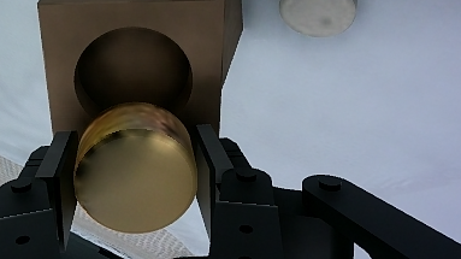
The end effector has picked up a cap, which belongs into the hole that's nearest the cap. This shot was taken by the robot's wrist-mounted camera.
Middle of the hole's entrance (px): [133, 82]
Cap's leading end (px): [135, 152]
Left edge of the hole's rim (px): [73, 82]
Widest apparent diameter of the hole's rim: 119 px
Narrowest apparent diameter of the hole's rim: 106 px
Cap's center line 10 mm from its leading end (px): [135, 169]
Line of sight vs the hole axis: 27°
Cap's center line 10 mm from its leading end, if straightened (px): [135, 170]
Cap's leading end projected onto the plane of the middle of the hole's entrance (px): [135, 143]
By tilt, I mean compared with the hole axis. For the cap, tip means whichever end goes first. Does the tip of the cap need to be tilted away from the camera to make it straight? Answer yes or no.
no
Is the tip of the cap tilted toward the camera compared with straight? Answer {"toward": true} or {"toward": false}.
{"toward": false}
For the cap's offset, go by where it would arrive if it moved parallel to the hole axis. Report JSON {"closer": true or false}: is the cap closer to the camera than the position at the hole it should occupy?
{"closer": false}
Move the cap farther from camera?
No
